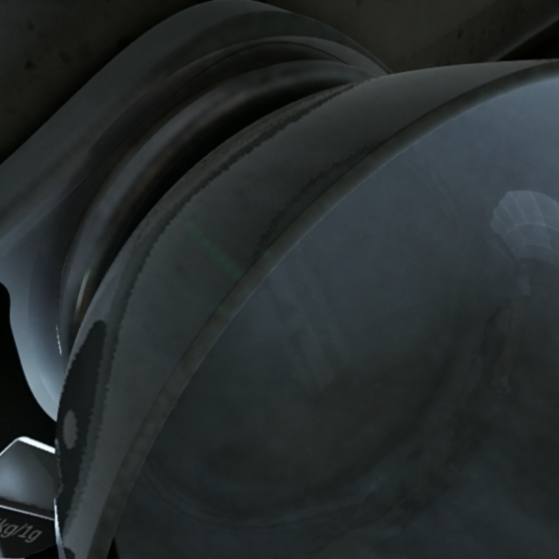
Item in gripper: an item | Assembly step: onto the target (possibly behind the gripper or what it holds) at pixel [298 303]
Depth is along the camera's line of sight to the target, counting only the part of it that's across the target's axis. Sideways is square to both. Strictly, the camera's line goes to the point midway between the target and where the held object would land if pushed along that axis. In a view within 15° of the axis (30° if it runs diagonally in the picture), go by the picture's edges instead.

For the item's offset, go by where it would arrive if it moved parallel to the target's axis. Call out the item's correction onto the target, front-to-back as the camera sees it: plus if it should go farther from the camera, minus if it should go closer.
-6.2 mm

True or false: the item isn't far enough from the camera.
False

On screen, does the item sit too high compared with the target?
No

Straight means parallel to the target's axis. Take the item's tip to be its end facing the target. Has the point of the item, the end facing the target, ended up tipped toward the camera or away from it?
Away from it

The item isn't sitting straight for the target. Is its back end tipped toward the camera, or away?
Toward

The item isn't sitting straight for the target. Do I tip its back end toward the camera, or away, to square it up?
Away
